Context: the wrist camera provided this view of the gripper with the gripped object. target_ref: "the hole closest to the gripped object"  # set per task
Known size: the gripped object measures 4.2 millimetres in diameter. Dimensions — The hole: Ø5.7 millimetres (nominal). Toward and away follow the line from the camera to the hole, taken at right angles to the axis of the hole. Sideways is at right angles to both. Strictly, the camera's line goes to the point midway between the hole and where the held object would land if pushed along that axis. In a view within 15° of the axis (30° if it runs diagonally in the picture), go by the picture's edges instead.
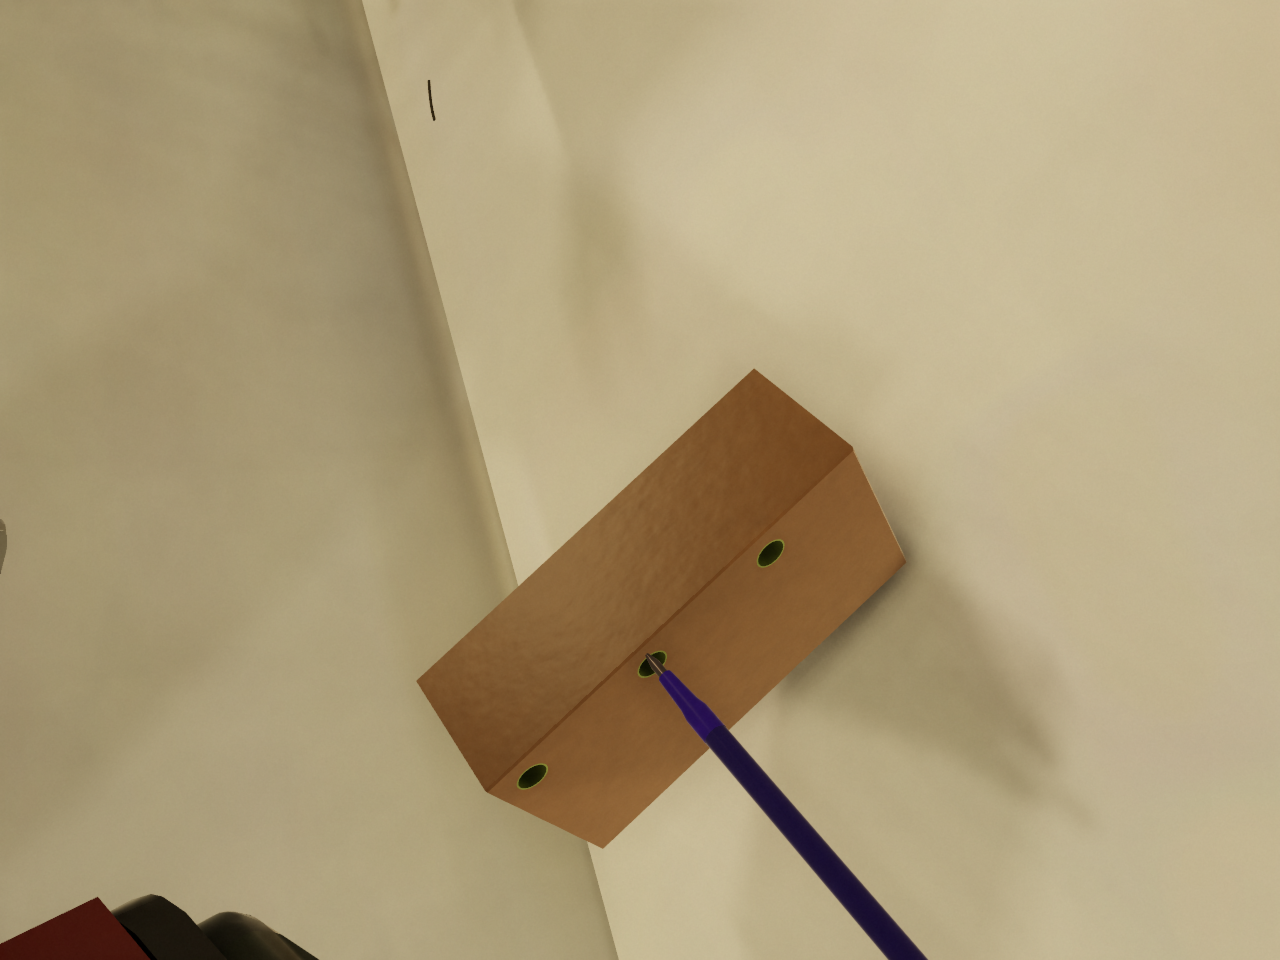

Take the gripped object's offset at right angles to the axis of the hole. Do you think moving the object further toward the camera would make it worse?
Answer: Yes
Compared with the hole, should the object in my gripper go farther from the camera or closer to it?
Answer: It should go farther from the camera.
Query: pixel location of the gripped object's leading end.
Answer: x=646, y=654
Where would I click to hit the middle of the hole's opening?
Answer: x=652, y=664
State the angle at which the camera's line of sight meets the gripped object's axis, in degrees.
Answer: 58.0°
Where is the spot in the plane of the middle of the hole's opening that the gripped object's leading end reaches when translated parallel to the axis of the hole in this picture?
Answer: x=635, y=641
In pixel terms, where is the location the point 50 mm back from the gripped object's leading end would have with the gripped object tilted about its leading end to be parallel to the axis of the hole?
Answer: x=845, y=889
